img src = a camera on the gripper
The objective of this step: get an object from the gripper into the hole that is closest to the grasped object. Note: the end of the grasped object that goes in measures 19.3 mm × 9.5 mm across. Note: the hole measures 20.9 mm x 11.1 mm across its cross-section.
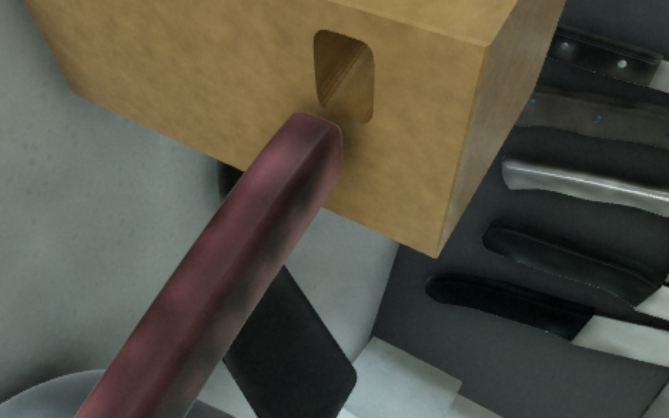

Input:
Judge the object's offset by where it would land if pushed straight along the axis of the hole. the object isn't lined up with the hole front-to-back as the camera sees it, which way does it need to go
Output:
forward, toward the camera
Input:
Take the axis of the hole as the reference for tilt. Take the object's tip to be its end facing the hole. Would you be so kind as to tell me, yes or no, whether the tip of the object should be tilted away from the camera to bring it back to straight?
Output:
Yes
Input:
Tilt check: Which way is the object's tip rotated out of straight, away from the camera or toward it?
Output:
The tip is rotated 4° toward the camera.
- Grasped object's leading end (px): [326, 131]
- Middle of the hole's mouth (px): [343, 79]
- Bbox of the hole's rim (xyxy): [313, 29, 374, 123]
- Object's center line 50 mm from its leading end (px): [153, 381]
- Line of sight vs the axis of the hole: 55°
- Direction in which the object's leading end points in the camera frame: [0.58, -0.79, 0.22]
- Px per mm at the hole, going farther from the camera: 3.6
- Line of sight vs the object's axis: 64°
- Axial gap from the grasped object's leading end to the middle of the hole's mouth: 8.2 mm
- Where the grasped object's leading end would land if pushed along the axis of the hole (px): [350, 96]
